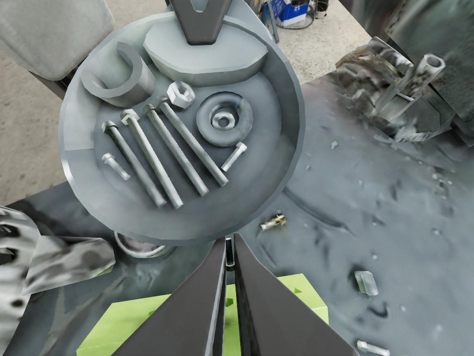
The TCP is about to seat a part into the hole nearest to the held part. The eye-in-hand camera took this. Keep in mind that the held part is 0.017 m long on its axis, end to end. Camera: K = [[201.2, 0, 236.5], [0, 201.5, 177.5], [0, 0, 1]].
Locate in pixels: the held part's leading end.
(230, 269)
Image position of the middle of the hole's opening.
(227, 302)
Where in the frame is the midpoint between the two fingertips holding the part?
(229, 242)
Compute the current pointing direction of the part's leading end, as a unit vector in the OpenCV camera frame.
[0.10, 0.99, 0.00]
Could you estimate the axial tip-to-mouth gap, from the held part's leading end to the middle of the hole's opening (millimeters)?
19.3
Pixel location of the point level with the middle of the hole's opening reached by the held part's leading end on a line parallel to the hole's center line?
(234, 302)
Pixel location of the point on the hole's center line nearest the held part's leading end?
(223, 269)
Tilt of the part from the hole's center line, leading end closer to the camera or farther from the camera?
Closer
